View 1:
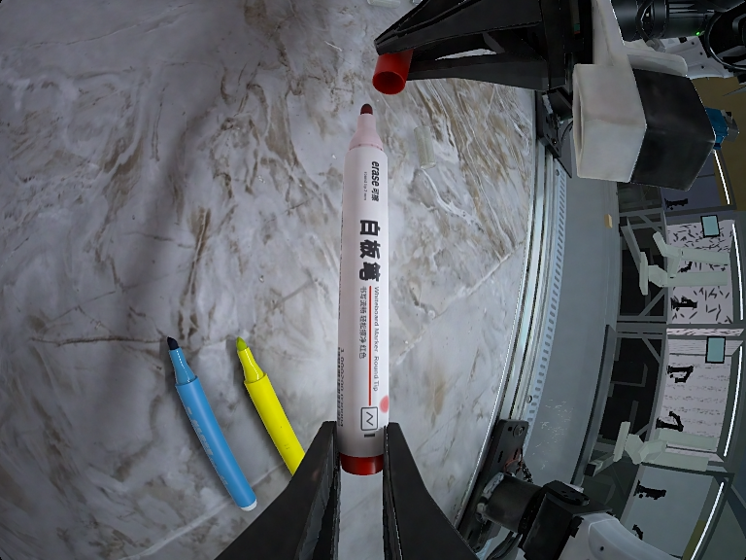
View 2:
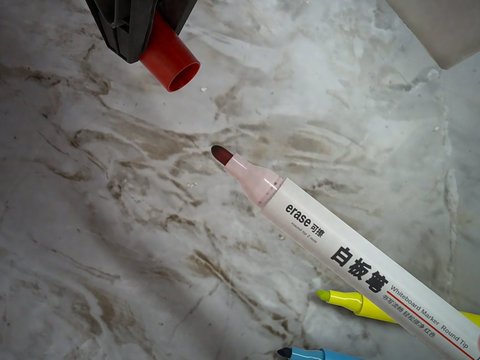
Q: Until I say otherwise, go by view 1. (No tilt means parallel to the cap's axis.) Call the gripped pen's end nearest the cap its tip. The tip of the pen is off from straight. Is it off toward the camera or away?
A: toward
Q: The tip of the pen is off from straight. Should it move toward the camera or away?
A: away
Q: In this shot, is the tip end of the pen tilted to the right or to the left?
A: It's tilted to the left.
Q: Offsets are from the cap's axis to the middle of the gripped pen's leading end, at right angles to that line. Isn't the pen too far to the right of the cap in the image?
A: No
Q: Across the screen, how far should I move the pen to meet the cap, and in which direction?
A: 6.8 mm to the right
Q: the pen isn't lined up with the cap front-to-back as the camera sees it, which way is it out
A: forward, toward the camera
